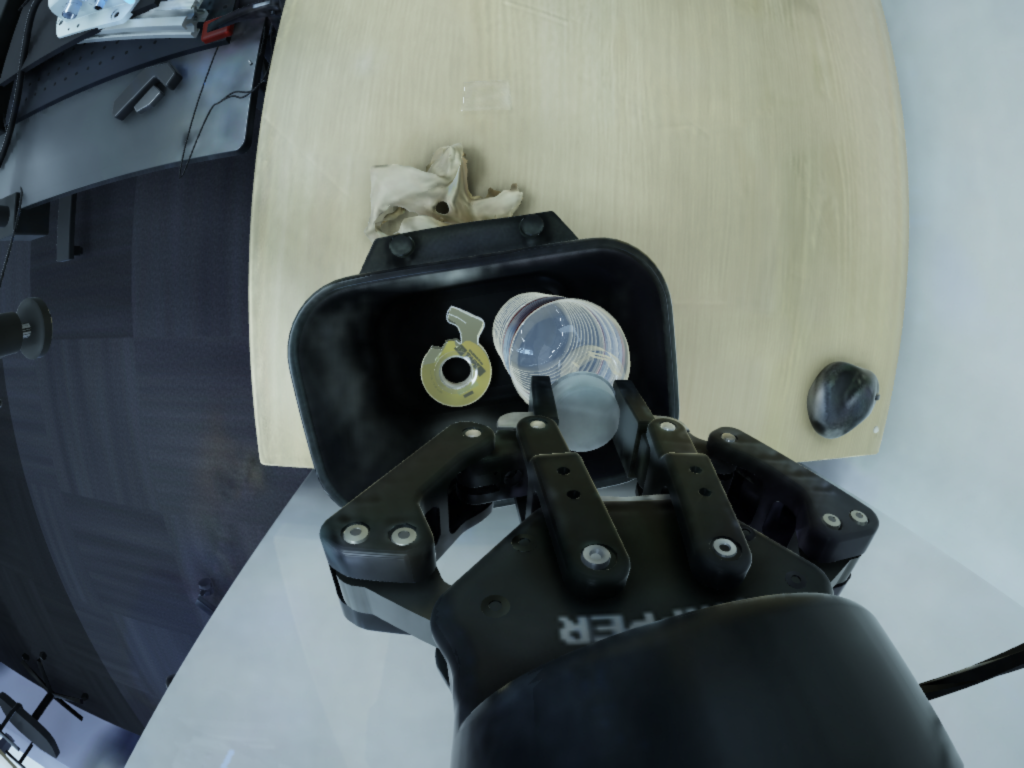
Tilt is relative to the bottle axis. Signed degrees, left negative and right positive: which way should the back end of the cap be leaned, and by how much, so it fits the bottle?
+6°
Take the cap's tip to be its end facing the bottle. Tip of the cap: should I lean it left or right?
Left.
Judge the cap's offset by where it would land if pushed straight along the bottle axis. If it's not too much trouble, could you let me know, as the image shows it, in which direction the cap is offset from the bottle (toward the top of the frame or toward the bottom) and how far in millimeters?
Toward the bottom of the frame, 6.4 mm
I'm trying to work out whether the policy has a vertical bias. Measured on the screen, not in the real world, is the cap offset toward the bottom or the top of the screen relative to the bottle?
Bottom
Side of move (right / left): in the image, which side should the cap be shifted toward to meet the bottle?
Right
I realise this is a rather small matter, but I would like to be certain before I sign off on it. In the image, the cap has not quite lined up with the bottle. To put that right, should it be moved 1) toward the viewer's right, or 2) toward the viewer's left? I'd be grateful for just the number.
1
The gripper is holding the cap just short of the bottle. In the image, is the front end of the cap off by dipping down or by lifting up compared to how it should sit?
up
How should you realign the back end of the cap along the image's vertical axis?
Tilt it up
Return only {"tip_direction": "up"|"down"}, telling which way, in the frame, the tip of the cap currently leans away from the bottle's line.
{"tip_direction": "up"}
